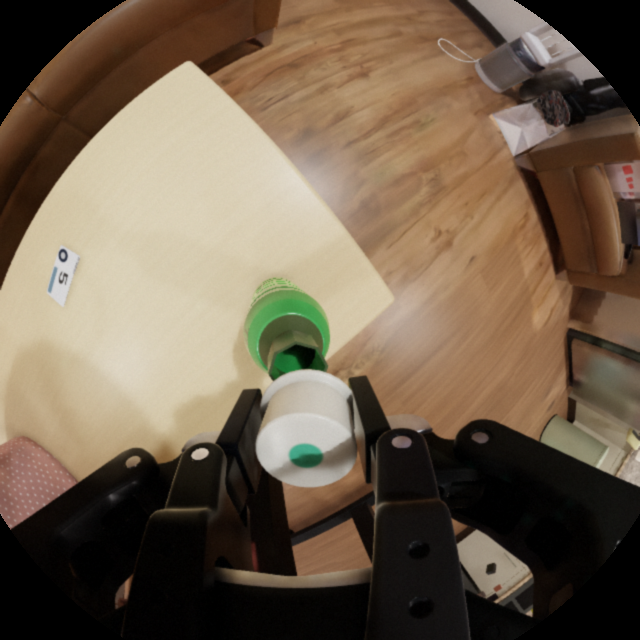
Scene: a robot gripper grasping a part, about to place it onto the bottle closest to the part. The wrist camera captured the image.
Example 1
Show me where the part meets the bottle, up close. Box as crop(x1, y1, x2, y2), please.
crop(220, 270, 420, 470)
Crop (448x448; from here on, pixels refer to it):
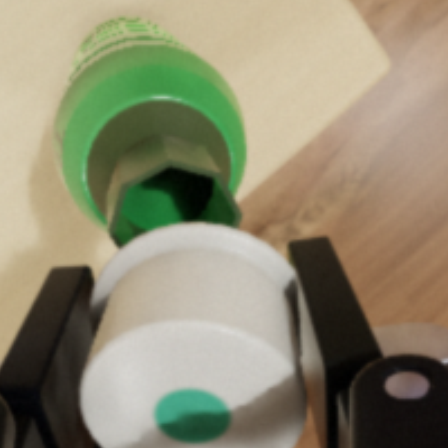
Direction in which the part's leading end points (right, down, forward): [0.01, -0.22, 0.98]
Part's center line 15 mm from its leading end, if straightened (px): [217, 377]
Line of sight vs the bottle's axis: 25°
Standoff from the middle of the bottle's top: 33.8 mm
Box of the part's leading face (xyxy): [91, 220, 309, 402]
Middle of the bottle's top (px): [176, 224]

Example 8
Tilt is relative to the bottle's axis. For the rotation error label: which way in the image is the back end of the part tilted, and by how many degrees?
Left, 12°

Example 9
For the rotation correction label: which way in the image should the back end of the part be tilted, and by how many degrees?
Right, 12°
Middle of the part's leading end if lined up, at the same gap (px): [203, 308]
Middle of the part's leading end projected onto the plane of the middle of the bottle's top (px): [173, 234]

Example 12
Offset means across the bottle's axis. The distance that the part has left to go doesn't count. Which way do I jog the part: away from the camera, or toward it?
toward
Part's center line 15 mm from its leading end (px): [194, 377]

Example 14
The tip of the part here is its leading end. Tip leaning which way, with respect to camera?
Away from the camera.

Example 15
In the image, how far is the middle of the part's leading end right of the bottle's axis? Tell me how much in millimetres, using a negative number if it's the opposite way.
-1.2
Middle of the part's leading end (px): [199, 320]
